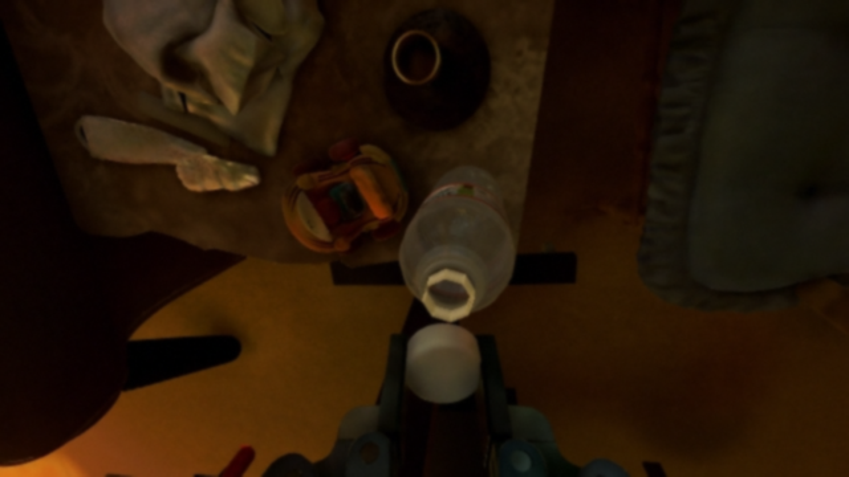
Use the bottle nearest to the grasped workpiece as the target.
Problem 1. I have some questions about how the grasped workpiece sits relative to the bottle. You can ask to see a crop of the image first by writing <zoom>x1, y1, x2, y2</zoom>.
<zoom>340, 200, 530, 390</zoom>
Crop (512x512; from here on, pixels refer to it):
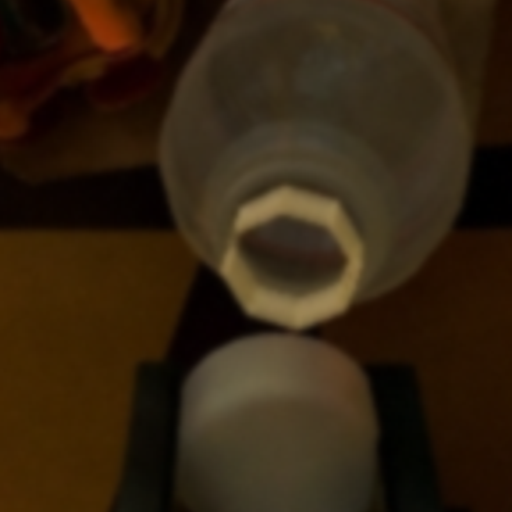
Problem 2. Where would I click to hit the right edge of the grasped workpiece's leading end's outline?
[376, 428]
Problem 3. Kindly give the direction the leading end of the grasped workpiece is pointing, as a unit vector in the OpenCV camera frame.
[0.02, -0.37, 0.93]
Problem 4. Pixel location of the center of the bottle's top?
[289, 269]
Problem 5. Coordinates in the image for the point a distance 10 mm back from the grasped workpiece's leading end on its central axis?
[279, 470]
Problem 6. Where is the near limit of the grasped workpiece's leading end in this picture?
[291, 332]
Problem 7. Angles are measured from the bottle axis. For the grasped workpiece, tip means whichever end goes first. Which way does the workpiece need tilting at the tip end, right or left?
Right
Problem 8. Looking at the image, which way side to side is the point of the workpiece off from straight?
Left
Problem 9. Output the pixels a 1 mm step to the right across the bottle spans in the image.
6.2
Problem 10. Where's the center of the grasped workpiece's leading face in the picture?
[276, 417]
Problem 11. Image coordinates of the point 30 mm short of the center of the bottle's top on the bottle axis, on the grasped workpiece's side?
[267, 388]
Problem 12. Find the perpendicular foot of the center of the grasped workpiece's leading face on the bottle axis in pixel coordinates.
[271, 364]
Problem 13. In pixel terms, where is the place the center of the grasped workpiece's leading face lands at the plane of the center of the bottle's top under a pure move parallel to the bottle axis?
[293, 315]
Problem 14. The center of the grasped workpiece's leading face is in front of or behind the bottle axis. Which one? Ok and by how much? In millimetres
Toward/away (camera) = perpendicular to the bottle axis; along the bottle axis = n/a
8.5 mm behind
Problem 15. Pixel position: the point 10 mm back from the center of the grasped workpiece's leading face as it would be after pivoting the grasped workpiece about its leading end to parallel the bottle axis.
[268, 468]
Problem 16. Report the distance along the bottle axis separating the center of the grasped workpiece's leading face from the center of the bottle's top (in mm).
24.9
